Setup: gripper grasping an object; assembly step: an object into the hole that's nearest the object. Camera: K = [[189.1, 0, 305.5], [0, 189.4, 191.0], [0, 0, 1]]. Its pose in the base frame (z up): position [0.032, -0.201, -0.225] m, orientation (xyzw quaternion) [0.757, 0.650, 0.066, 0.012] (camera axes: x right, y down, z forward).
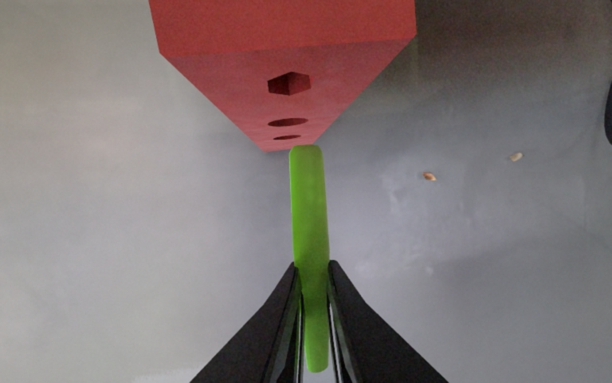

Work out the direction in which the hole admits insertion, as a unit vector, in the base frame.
[-1.00, 0.01, 0.00]
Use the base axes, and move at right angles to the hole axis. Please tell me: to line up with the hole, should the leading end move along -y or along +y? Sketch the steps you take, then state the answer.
Move right ≈ -6.7 mm, along [0.01, 1.00, 0.06]
Move farther from the camera ≈ 9.6 mm, along [0.00, 0.06, -1.00]
y: -6.7 × 1.0 + 9.6 × 0.06 = -6.1 mm
Final answer: -y
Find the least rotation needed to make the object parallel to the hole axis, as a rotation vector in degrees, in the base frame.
[0, 3, 5]
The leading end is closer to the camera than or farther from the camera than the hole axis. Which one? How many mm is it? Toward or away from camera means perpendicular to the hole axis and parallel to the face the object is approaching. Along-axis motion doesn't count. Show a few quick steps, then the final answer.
Leading end at (305, 146), hole at (288, 122)
Gap along the axis ≈ 13.8 mm
Pushed straight in, it lands at (301, 115)
Its miss has a component of 5.4 px closer to the camera
Scale that way ≈ 0.57 px/mm
Offset = 5.4 / 0.57 = 9.5 mm
Final answer: 9.5 mm closer
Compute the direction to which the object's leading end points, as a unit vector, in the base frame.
[-0.99, 0.09, -0.05]
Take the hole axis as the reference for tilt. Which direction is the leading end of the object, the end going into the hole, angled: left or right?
right
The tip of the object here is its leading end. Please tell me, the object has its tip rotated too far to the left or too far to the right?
Too far to the right.
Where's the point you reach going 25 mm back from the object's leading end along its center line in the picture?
(308, 200)
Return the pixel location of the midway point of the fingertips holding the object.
(312, 272)
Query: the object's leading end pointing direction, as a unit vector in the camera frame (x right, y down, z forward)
[-0.06, -1.00, -0.06]
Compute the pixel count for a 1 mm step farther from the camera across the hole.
0.5
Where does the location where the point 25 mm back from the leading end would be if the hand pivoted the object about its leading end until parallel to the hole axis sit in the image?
(313, 199)
